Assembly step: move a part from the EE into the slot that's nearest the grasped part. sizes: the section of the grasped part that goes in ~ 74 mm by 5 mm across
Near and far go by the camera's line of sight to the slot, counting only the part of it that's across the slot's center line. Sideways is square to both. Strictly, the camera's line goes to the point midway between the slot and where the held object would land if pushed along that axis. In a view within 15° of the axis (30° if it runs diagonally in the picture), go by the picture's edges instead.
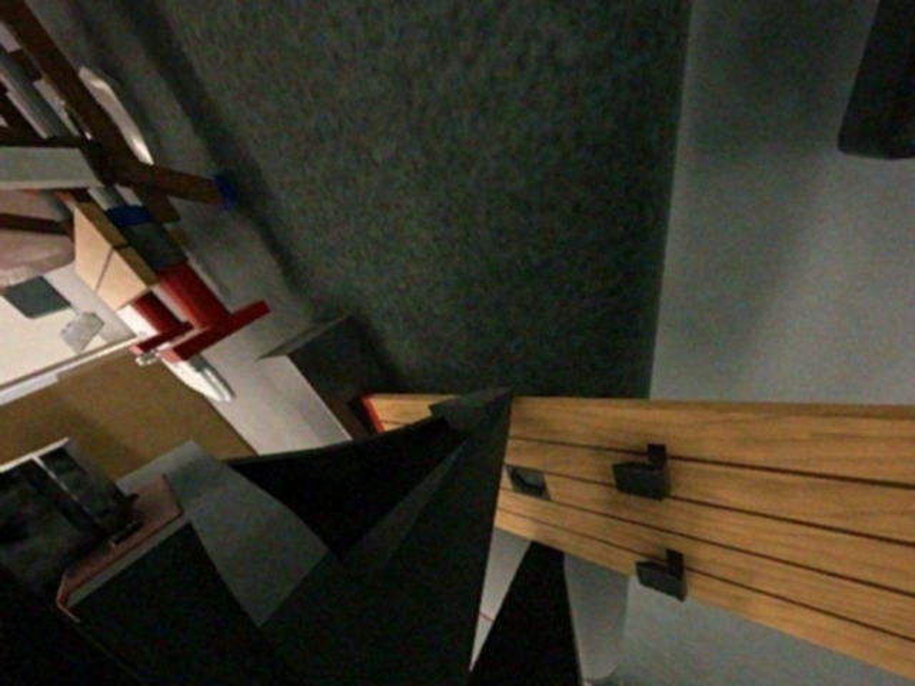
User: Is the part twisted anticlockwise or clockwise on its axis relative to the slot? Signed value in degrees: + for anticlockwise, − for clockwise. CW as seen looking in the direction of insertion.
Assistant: -8

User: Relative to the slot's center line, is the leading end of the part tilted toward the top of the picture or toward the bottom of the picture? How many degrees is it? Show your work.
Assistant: Leading end at (391, 447)
50 mm back along its center line: (455, 461)
If it were straight, that would be at (455, 464)
The difference has a component of 2.7 px toward the top of the picture
At about 2.23 px/mm, that's 2.7 / 2.23 = 1.2 mm
Its back end leans asin(1.2 / 50) = 1° that way, so its leading end points toward the bottom of the picture
Final answer: Down, 1 deg
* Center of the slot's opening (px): (385, 446)
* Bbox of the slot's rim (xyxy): [345, 394, 417, 491]
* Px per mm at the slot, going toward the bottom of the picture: 1.8
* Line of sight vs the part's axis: 39 deg
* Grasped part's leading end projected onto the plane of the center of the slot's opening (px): (387, 446)
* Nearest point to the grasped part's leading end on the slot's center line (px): (389, 447)
